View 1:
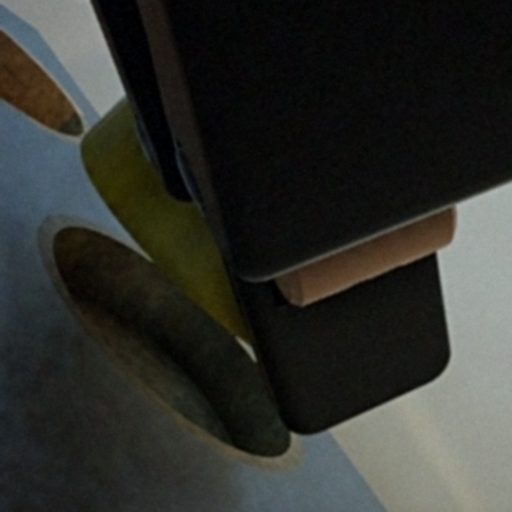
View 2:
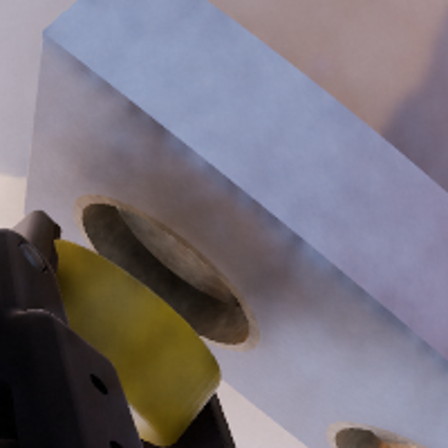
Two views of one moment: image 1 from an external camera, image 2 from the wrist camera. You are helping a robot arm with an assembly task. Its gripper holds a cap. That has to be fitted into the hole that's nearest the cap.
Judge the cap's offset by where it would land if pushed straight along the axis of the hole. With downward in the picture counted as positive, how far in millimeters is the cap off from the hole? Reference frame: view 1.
-5 mm

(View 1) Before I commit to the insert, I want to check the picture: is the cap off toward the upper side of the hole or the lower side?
It's off toward the upper side in the picture.

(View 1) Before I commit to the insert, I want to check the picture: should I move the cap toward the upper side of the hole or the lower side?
Move it toward the lower side in the picture.

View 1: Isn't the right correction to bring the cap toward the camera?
No

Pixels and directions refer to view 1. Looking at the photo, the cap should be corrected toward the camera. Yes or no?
No

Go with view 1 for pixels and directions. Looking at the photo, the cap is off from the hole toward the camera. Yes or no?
Yes
